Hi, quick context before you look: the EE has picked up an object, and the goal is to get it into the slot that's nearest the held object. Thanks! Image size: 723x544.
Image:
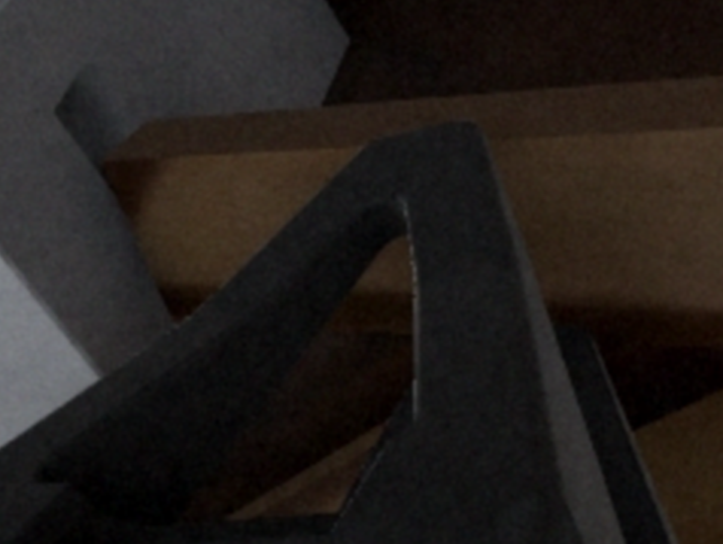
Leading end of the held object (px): [160, 220]
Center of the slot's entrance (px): [121, 150]
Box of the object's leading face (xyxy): [100, 120, 216, 322]
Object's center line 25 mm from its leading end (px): [291, 218]
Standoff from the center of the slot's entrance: 6.1 mm
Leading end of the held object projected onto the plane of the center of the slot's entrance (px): [129, 224]

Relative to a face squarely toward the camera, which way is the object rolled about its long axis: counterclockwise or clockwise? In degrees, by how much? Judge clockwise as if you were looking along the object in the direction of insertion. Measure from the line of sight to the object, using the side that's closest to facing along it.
Counterclockwise, 33°

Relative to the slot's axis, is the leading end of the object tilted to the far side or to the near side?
Far side

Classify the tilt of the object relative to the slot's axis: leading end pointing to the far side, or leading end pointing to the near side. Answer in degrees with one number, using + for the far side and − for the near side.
5

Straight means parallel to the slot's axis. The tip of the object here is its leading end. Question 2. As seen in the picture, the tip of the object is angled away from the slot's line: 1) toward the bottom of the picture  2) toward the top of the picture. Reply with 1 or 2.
2

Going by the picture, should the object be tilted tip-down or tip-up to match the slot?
tip-down

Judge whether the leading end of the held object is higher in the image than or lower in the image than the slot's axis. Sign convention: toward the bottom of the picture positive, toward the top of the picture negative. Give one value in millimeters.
10.9

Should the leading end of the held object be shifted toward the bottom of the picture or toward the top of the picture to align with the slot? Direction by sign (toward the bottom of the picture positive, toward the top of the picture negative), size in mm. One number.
-10.9

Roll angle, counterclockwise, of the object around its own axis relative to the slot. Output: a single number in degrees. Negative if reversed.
-14

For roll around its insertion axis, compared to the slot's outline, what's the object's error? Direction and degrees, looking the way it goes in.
Clockwise 14°

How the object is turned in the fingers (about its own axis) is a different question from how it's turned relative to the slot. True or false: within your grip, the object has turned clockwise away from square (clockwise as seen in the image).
True

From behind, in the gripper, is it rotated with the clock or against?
with
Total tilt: 7°
